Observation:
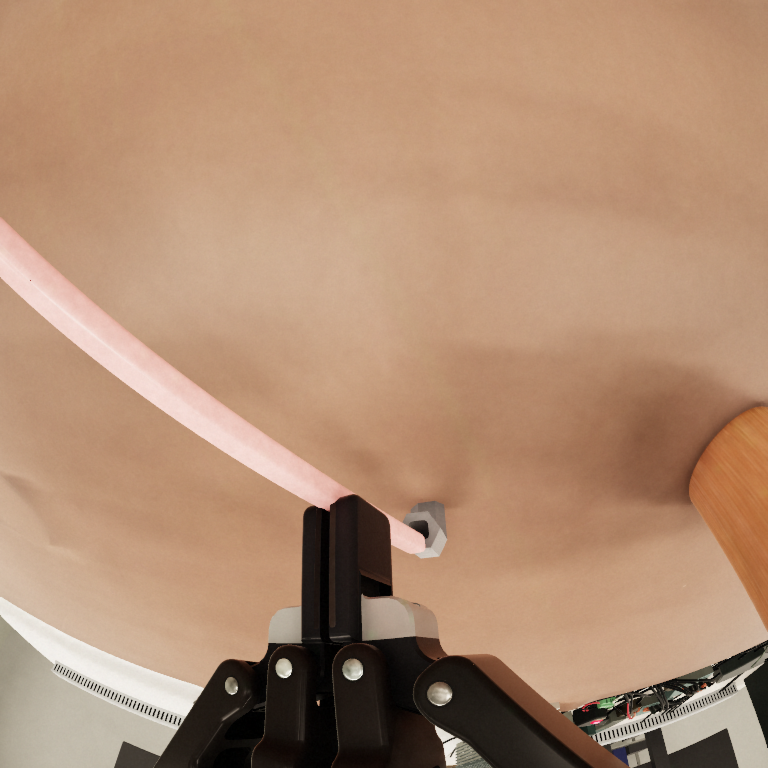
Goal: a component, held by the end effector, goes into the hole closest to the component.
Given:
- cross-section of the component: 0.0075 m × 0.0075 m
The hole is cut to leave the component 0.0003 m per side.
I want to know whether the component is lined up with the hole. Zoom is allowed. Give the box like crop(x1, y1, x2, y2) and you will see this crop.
crop(360, 500, 460, 600)
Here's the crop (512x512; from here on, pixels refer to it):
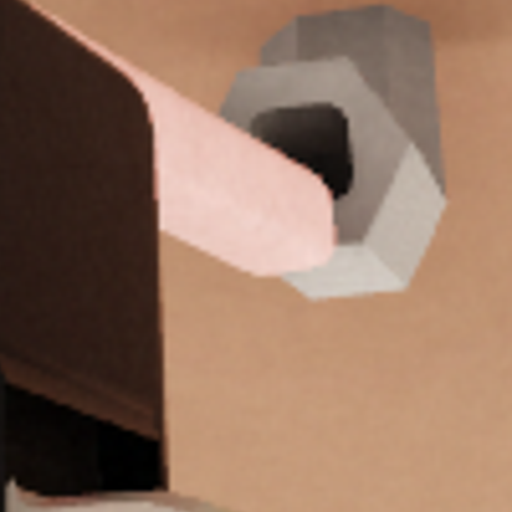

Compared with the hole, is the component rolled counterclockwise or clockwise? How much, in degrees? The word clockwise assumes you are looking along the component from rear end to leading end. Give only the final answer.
Counterclockwise, 1.6°

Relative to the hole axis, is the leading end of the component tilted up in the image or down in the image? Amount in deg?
Down, 4.9°

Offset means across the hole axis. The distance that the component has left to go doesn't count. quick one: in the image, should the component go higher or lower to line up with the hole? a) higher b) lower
a

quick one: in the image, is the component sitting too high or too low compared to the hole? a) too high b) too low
b
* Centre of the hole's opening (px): (299,155)
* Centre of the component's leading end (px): (297,231)
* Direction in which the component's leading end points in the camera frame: [0.45, 0.54, 0.71]

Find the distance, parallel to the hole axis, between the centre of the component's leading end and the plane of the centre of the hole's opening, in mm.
Can't tell exactly from nearly end-on: probably 0 to 13 mm. A side view would settle it.
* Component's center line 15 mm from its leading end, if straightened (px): (266,203)
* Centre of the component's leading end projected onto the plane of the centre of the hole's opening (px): (300,233)
